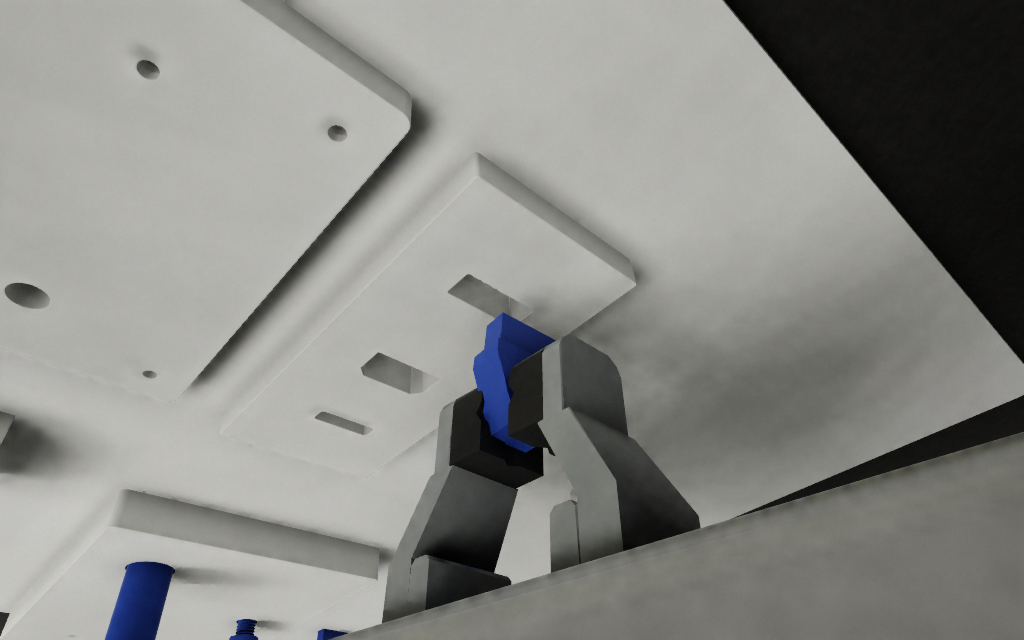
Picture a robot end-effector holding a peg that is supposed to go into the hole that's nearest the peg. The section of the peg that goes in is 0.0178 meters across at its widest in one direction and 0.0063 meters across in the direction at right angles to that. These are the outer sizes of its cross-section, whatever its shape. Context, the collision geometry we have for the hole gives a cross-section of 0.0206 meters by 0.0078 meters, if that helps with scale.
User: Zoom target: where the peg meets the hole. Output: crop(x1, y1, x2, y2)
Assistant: crop(370, 180, 620, 430)
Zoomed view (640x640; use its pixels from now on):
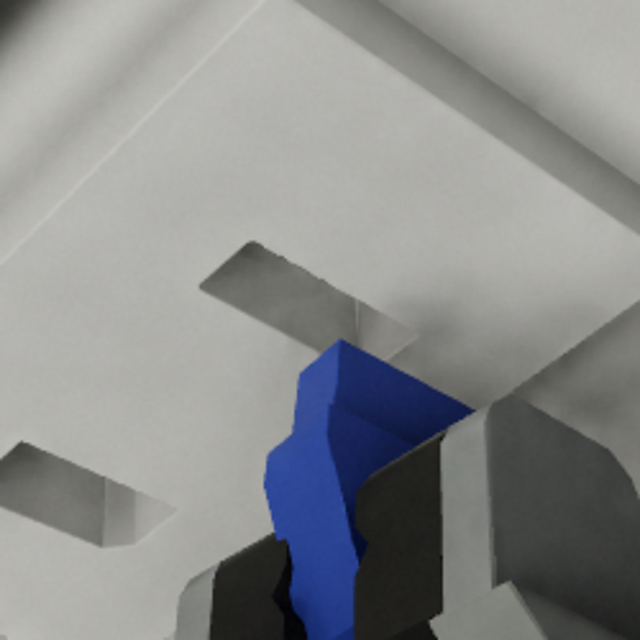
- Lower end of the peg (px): [400, 399]
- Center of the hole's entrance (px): [310, 312]
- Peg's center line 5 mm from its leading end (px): [397, 443]
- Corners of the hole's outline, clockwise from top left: [196, 288], [250, 240], [419, 334], [364, 377]
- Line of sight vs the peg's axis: 51 degrees
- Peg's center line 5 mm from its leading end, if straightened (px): [406, 443]
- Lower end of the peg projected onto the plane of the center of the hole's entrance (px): [389, 311]
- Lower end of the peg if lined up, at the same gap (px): [317, 400]
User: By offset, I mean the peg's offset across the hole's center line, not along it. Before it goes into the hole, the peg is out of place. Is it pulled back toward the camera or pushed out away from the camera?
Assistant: Pushed out
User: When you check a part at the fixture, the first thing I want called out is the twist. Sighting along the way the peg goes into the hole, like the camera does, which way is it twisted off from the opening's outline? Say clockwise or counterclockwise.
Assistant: counterclockwise
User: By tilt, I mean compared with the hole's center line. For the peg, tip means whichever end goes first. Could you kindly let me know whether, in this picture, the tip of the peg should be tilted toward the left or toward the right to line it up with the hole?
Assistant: The tip should be tilted toward the left.
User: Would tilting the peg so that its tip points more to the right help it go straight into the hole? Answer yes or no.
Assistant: no
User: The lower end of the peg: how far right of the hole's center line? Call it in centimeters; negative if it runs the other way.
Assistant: +0.73
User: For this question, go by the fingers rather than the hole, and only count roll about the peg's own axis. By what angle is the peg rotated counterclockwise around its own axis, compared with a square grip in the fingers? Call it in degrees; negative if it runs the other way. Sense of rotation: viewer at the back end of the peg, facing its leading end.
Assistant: +6
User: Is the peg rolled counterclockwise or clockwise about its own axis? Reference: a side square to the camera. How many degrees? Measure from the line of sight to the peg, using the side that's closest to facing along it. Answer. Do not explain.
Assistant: Clockwise, 35 degrees
